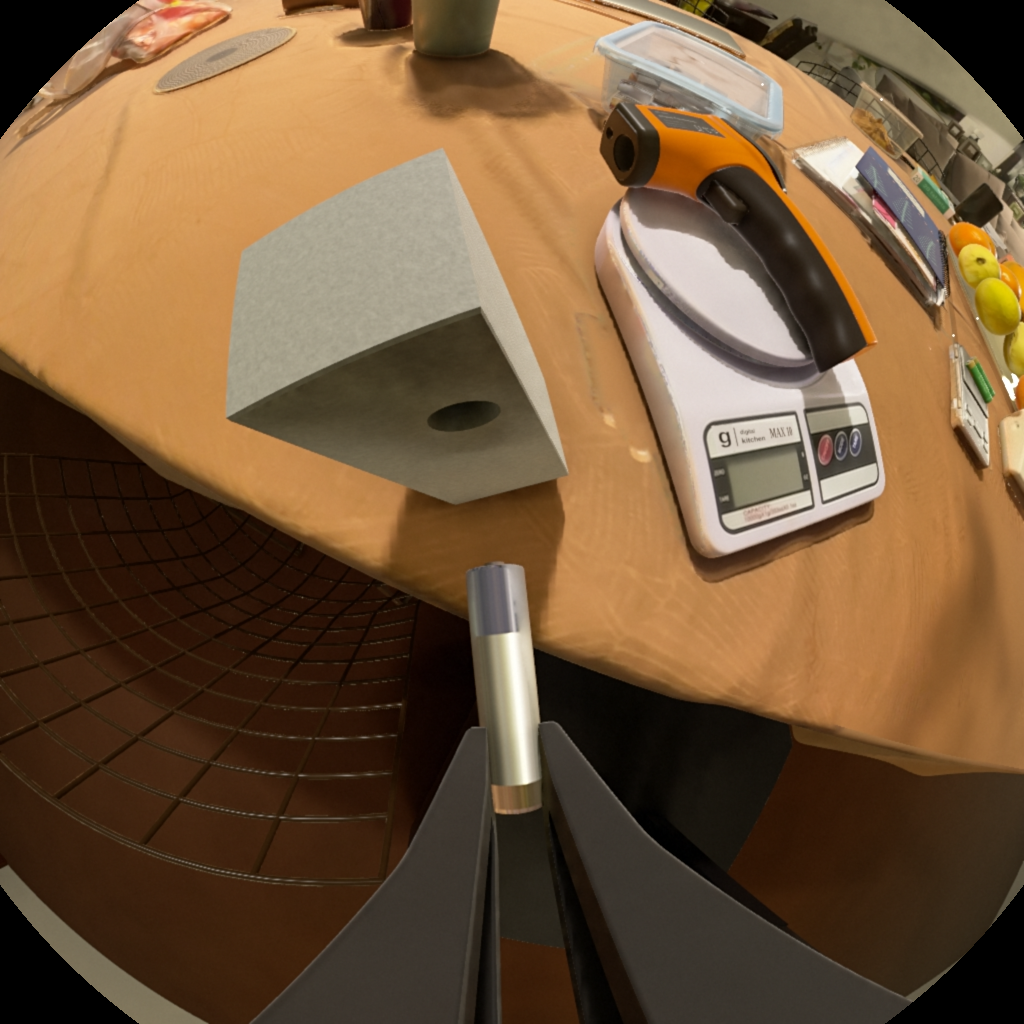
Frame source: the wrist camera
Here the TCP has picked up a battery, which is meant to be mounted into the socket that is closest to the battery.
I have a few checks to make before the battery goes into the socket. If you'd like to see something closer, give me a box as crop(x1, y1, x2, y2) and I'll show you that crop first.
crop(350, 290, 800, 740)
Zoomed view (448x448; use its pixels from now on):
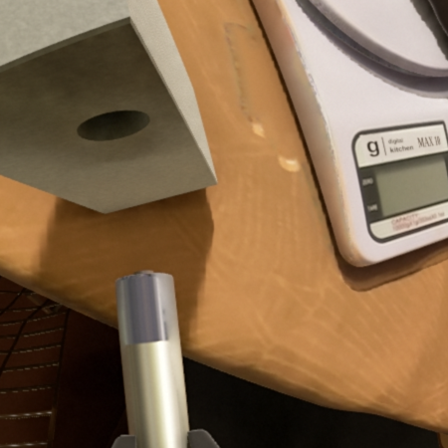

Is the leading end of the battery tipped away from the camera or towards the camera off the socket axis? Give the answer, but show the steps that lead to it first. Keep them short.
If it were straight, the battery would be seen about 87° from end-on
It's seen about 79° from end-on
Its back end leans 87 - 79 = 8° towards the camera, so its leading end points away from the camera
=> Away

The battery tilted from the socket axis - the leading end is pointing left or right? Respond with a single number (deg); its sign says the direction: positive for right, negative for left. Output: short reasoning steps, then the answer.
Leading end at (143, 272)
30 mm back along its center line: (159, 439)
If it were straight, that would be at (178, 431)
The difference has a component of 19.5 px left
At about 5.66 px/mm, that's 19.5 / 5.66 = 3.4 mm
Its back end leans asin(3.4 / 30) = 7° that way, so its leading end points right
=> +7
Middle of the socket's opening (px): (113, 126)
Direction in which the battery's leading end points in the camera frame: [-0.10, -0.95, 0.29]
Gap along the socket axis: 28.1 mm
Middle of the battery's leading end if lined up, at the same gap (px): (143, 271)
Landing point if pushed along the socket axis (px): (113, 126)
